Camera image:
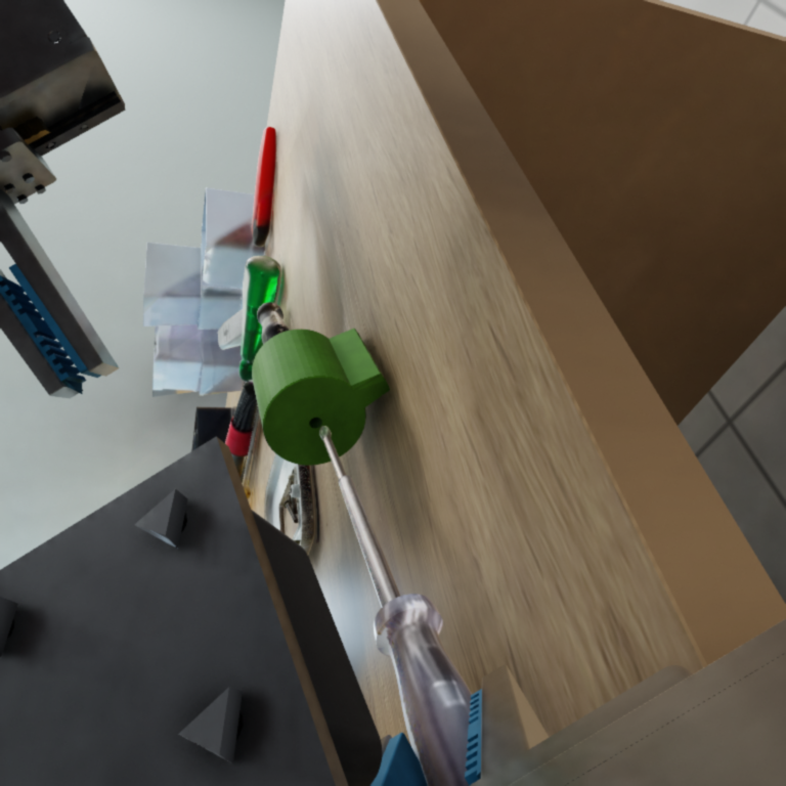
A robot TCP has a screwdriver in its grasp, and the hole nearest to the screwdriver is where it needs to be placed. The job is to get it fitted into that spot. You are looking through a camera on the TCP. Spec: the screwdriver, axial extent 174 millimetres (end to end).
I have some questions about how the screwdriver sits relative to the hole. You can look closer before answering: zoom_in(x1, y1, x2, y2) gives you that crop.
zoom_in(290, 350, 410, 470)
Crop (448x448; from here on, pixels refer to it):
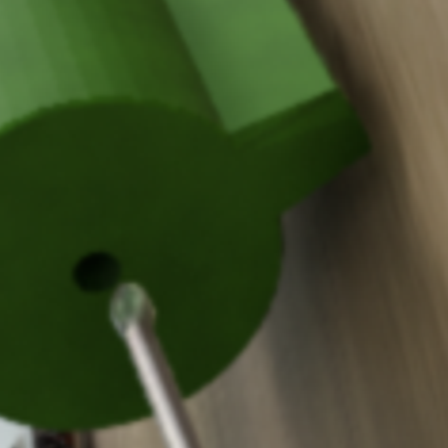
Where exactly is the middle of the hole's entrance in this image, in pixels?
(97, 272)
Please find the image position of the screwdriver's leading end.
(127, 296)
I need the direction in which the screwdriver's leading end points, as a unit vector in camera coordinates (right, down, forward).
[-0.29, -0.48, 0.83]
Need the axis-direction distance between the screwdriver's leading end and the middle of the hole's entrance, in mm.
11.9 mm
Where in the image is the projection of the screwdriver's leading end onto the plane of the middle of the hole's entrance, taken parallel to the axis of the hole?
(105, 236)
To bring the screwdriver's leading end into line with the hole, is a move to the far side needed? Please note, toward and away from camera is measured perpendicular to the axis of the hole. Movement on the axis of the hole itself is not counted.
yes
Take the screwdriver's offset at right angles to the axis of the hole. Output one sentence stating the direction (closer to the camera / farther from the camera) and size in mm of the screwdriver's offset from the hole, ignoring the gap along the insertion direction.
The screwdriver is 3.9 mm closer to the camera.
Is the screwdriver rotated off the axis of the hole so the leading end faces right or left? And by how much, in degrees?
left, 1°
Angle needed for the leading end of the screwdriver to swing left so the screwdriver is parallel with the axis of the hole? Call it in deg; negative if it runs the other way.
-1
